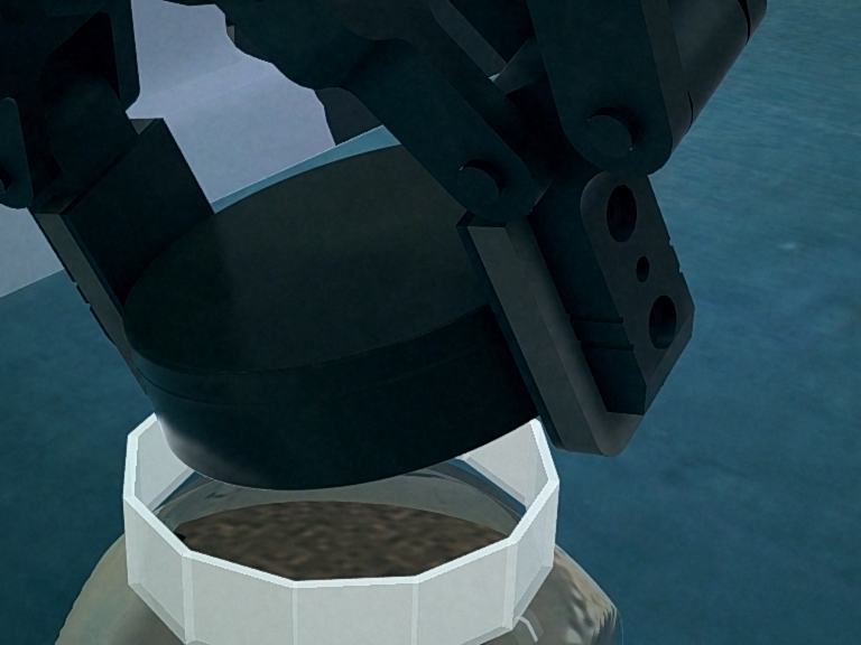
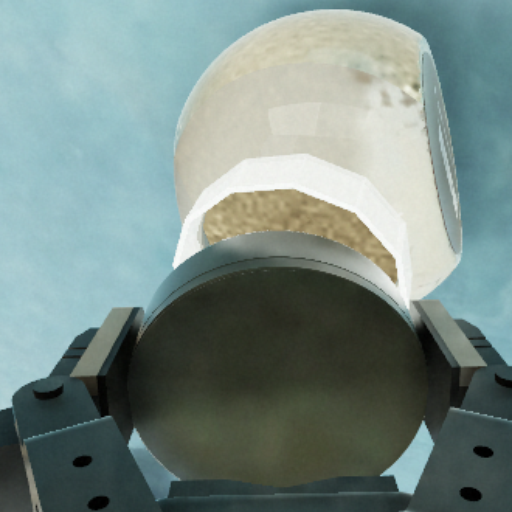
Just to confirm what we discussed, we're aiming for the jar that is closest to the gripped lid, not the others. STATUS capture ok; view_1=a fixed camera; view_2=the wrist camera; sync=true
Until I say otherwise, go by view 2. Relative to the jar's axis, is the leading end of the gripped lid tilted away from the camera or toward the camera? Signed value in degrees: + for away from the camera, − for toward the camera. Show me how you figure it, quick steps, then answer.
Leading end at (276, 353)
10 mm back along its center line: (277, 380)
If it were straight, that would be at (266, 384)
The difference has a component of 6.4 px toward the camera
At about 2.94 px/mm, that's 6.4 / 2.94 = 2.2 mm
Its back end leans asin(2.2 / 10) = 13° that way, so its leading end points away from the camera
=> 13
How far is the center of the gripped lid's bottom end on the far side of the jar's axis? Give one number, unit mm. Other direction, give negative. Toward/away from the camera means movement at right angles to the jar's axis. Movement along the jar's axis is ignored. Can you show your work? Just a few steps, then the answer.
View 2: leading end at (276, 353), jar at (286, 286)
View 1: leading end at (392, 351), jar at (340, 457)
Let g be the gap along the axis, d the offset away from view 2's camera, and s the offset to the right in view 2
s ≈ 2.9 mm
In view 2 it looks 15.7 mm out along the axis: 0.66 g + 0.75 d - 0.01 s = 15.7
In view 1 it looks 6.9 mm across the axis (right is positive): 0.79 d - 0.62 s = 6.9
Solving: g = 11.3 mm, d = 11.0 mm
=> 11.0
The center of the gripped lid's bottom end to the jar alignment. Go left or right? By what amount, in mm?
Left, 2.9 mm
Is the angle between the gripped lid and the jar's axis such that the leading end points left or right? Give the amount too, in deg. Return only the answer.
Left, 12 degrees
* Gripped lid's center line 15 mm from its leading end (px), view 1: (360, 254)
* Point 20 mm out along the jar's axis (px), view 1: (341, 325)
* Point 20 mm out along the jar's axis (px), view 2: (266, 344)
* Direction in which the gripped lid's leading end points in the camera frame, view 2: [-0.01, -0.43, 0.90]
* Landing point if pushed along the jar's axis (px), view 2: (287, 321)
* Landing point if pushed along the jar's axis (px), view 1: (390, 423)
